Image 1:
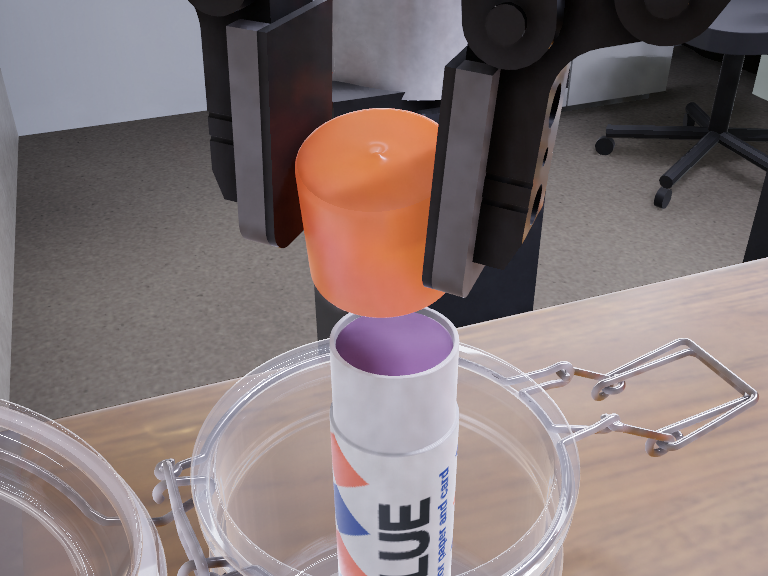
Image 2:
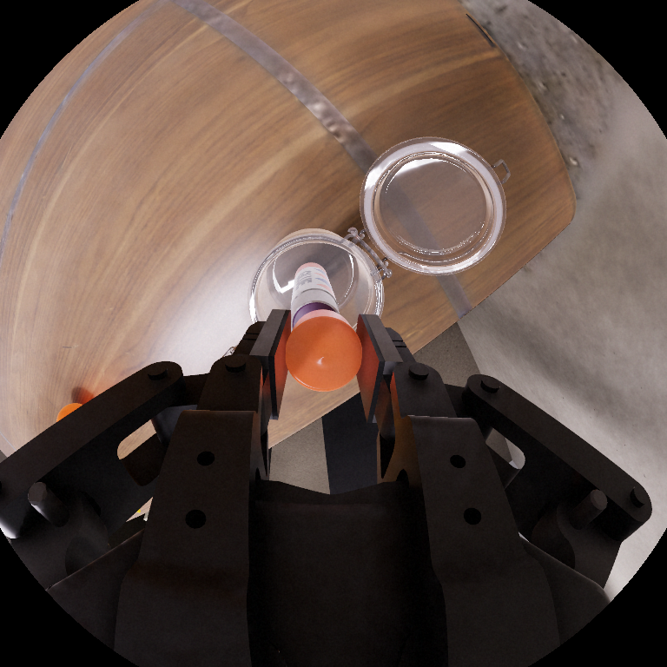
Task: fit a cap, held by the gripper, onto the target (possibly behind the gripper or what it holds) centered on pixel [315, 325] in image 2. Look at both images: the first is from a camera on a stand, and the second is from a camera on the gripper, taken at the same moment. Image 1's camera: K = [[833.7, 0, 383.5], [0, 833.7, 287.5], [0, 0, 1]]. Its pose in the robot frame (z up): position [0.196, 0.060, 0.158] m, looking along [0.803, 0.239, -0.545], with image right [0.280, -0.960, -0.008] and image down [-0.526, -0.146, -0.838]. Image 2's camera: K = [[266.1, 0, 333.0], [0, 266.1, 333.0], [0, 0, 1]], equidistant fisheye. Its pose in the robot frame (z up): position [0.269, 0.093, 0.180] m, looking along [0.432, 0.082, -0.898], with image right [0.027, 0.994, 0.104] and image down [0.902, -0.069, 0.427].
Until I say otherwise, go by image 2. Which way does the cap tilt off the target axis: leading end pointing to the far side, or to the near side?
far side

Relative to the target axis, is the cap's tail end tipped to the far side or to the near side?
near side

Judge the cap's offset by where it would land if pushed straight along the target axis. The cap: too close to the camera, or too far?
Too far

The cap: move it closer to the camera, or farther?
Closer

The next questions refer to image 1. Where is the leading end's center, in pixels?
[384, 261]

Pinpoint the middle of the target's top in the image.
[394, 337]

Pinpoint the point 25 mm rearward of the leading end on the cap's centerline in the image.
[376, 153]

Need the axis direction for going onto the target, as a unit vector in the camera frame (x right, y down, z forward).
[0.01, 0.84, 0.55]

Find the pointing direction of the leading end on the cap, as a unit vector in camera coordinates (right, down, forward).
[0.05, 0.66, 0.75]

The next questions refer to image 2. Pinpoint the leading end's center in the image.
[322, 341]

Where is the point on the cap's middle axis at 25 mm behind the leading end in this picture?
[323, 356]

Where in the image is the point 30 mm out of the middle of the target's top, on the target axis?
[319, 356]

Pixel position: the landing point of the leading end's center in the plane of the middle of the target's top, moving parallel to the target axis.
[320, 325]

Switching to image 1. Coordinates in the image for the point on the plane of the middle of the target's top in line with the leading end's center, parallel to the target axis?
[384, 334]

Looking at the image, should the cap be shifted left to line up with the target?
No

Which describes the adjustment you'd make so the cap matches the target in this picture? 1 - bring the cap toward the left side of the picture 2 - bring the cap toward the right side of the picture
2

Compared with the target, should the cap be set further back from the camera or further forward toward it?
Further forward
